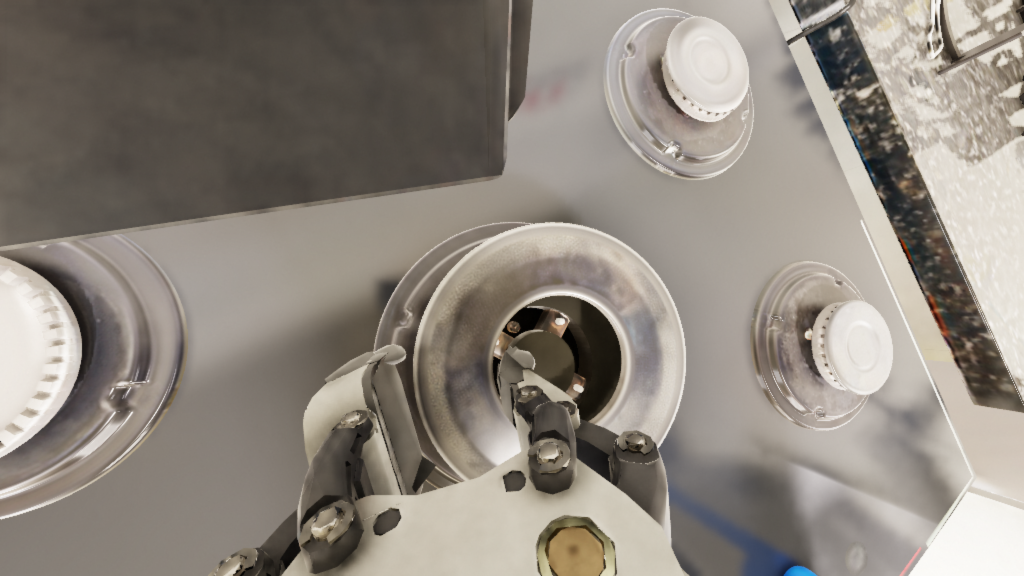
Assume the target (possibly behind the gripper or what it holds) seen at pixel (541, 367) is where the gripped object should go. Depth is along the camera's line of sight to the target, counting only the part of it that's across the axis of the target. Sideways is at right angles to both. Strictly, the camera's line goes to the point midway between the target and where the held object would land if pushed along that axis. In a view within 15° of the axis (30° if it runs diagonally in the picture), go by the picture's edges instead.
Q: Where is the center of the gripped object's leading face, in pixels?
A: [558, 362]

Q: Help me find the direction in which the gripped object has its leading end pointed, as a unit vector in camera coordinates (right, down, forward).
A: [-0.18, 0.03, 0.98]

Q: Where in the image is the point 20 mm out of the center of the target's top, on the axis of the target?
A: [555, 373]

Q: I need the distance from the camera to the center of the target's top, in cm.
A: 18.0 cm

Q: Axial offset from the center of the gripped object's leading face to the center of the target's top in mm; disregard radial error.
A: 22.8 mm

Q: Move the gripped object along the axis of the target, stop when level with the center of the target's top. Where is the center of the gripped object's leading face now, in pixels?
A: [542, 356]

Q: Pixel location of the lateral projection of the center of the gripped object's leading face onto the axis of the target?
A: [557, 374]

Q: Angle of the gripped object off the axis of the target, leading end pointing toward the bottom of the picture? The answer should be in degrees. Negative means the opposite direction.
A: -5

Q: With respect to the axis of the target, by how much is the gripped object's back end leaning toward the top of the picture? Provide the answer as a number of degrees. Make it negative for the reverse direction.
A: -5

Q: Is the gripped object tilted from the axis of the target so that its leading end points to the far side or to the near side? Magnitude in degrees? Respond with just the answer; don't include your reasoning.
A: 3° to the far side
